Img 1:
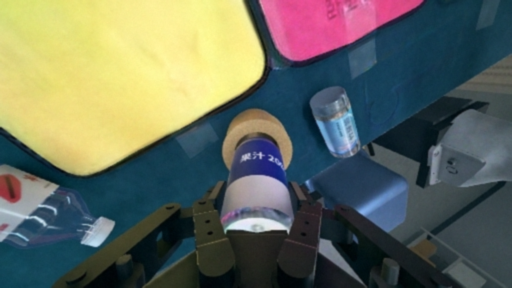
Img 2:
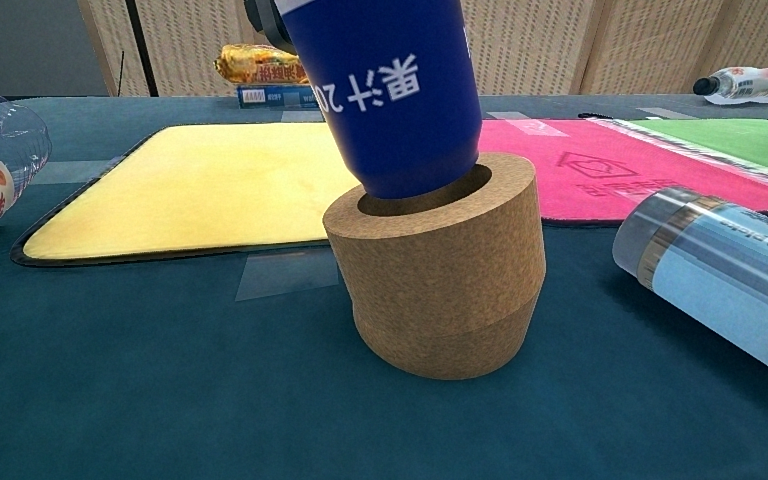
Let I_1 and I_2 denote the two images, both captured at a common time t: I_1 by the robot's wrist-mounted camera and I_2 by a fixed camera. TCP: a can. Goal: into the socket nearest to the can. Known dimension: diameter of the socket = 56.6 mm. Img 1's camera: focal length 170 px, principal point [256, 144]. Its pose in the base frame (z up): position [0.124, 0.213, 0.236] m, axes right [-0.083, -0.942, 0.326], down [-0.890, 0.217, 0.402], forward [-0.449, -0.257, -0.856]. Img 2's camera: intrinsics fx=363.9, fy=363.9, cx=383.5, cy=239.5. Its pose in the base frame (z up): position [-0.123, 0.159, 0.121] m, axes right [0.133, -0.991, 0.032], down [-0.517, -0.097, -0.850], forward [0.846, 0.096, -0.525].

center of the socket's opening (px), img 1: [257, 153]
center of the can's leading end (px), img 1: [257, 154]
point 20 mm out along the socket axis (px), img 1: [257, 161]
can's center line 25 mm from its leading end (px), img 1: [257, 168]
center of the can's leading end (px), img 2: [418, 166]
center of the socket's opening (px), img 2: [422, 186]
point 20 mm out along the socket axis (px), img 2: [410, 139]
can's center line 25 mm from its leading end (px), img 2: [400, 107]
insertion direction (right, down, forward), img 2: [0.27, 0.87, 0.40]
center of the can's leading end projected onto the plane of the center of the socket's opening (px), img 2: [423, 184]
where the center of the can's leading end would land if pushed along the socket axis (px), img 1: [257, 151]
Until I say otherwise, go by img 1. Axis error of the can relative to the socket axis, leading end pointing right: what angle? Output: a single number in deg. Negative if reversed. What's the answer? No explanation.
1
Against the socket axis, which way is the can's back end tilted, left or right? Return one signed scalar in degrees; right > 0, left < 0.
-1
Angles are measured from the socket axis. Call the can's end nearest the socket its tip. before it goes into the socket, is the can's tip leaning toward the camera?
yes
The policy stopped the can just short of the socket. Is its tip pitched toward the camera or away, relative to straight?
Its tip is pitched toward the camera.
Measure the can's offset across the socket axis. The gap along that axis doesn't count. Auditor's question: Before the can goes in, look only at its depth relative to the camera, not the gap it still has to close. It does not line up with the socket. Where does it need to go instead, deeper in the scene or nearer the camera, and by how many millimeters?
Deeper in the scene, 2.6 mm
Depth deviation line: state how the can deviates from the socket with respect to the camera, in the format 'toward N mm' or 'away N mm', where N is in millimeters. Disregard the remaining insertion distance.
toward 2.6 mm
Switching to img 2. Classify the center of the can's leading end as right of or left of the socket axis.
right
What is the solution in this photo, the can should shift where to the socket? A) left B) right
A
